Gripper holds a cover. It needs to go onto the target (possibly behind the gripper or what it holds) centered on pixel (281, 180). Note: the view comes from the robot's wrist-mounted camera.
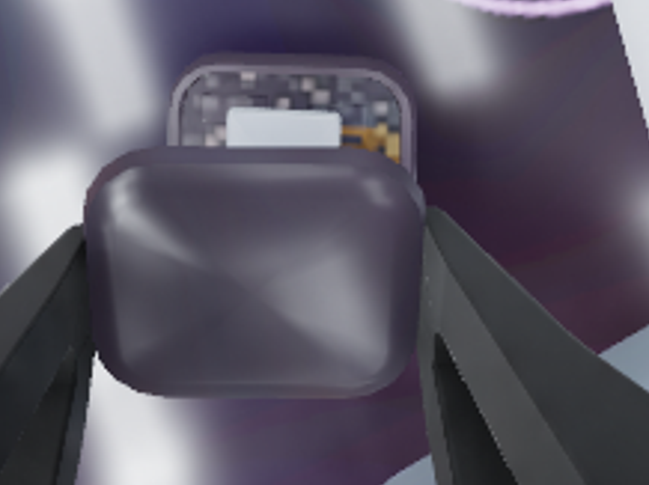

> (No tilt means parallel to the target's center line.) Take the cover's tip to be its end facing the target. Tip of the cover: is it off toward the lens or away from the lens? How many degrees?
Toward the lens, 12°
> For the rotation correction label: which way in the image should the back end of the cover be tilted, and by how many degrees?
Left, 10°
